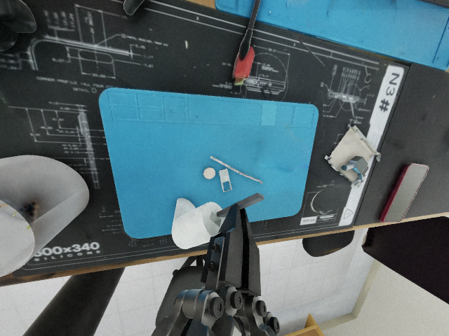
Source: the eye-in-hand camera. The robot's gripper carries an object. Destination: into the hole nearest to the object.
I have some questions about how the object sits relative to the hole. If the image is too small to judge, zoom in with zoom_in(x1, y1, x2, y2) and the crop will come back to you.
zoom_in(180, 170, 280, 270)
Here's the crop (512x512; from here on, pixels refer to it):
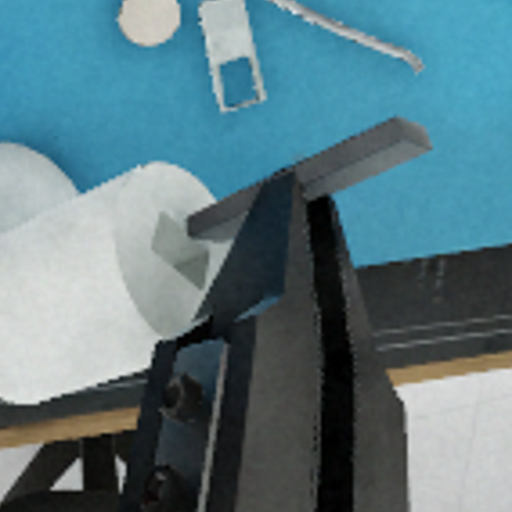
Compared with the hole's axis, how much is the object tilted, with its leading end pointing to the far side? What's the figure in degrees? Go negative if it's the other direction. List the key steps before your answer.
If it were straight, the object would be seen about 53° from end-on
It's seen about 50° from end-on
Its tail end leans 53 - 50 = 3° to the near side, so its leading end points to the far side
=> 3
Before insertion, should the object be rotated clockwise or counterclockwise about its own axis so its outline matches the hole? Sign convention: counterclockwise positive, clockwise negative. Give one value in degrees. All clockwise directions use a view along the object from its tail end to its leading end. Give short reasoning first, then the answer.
Across its leading end, its midline runs from (201, 220) to (204, 241)
Matched to the hole, that would run from (204, 221) to (200, 240)
So it's rolled about 26° counterclockwise
=> -26
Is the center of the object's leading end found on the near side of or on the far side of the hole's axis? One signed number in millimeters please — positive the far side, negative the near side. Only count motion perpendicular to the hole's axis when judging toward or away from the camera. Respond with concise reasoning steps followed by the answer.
Leading end at (202, 230), hole at (181, 250)
Gap along the axis ≈ 2.4 mm
Pushed straight in, it lands at (194, 234)
Its miss has a component of 16.7 px to the far side
Scale that way ≈ 3.24 px/mm
Offset = 16.7 / 3.24 = 5.2 mm
=> 5.2
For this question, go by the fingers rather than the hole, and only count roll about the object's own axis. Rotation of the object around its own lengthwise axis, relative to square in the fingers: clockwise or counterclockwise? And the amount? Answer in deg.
counterclockwise, 23°
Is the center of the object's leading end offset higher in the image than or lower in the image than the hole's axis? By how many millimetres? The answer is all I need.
higher, 1.9 mm
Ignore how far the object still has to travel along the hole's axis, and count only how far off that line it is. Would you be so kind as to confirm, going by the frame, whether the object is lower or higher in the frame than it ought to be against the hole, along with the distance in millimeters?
Higher, 1.9 mm
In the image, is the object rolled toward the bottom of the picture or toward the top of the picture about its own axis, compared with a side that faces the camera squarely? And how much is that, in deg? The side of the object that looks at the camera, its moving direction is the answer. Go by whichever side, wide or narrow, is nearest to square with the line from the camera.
up, 23°
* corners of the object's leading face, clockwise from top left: (182, 216), (219, 223), (222, 244), (185, 238)
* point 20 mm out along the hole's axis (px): (263, 217)
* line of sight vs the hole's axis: 51°
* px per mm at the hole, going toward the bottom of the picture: 5.5
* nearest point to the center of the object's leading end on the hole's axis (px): (191, 246)
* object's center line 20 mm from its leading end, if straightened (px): (283, 197)
